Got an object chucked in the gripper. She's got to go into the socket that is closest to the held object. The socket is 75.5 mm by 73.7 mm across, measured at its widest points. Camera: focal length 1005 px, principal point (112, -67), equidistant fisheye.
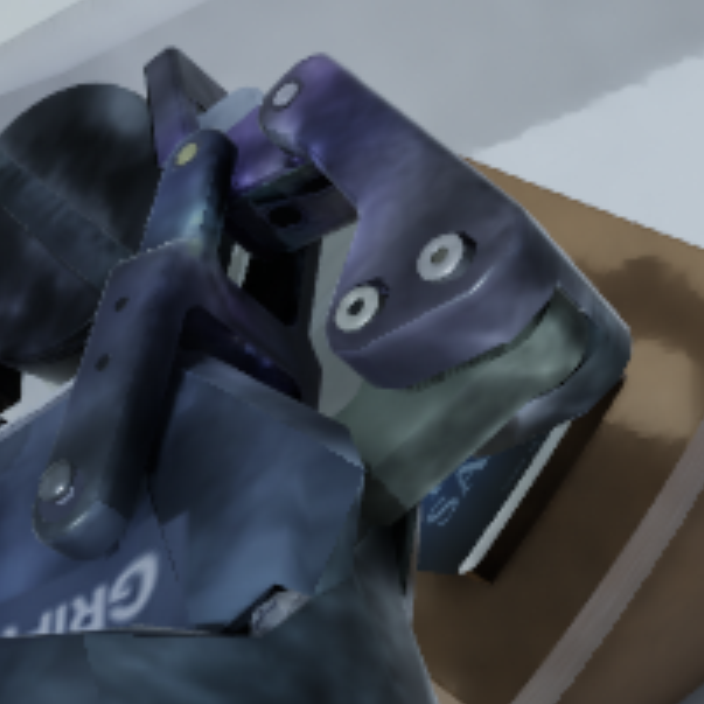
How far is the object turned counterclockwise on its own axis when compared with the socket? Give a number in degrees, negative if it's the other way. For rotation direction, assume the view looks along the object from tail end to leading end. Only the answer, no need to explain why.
-1
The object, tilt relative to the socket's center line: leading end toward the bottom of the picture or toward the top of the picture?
Up
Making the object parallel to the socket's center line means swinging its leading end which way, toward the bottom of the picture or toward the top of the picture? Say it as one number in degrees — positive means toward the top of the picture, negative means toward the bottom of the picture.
-3
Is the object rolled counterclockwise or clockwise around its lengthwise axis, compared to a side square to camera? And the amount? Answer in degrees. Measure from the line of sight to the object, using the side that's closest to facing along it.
Clockwise, 5°
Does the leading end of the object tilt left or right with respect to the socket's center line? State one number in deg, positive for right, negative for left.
3
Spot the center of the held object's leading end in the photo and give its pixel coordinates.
(445, 415)
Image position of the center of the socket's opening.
(464, 424)
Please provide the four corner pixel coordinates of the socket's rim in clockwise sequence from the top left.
(439, 276), (632, 370), (487, 590), (309, 464)
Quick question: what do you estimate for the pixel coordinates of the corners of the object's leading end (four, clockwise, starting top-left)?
(421, 267), (608, 362), (468, 580), (298, 454)
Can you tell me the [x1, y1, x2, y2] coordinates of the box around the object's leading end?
[298, 267, 608, 580]
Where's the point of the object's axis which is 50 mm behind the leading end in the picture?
(368, 377)
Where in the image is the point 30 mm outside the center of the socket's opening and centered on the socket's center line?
(427, 396)
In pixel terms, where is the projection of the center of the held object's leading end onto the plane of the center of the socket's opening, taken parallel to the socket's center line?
(452, 420)
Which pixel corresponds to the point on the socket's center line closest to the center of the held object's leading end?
(457, 419)
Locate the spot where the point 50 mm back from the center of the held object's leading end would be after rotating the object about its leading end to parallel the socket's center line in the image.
(376, 364)
